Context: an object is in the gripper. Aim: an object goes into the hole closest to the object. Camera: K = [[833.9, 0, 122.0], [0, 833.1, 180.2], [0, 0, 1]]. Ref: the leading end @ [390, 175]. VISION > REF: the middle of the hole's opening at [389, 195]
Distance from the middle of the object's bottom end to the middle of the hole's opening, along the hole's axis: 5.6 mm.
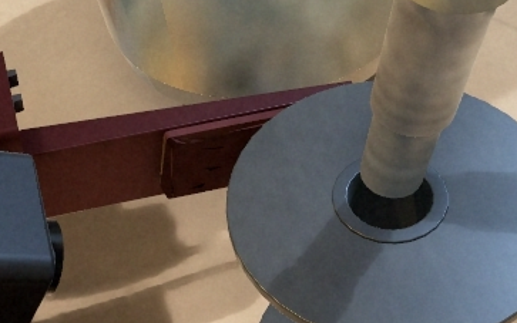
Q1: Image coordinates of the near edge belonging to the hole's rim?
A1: [386, 229]
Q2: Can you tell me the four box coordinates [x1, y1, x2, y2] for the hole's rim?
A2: [347, 164, 432, 229]
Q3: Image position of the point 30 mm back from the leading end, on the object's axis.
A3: [428, 52]
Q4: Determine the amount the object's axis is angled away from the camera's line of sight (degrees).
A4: 35 deg
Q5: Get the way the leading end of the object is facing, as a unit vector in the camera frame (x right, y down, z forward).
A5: [0.10, 0.54, 0.83]
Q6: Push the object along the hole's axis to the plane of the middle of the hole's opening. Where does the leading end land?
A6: [388, 195]
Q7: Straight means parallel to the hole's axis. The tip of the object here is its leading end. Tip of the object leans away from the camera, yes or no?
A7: Yes
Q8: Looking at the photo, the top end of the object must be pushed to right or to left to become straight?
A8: left
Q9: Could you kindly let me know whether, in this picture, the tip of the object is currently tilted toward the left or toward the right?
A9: The tip is tilted toward the left.
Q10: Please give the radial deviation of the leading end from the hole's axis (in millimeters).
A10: 0 mm
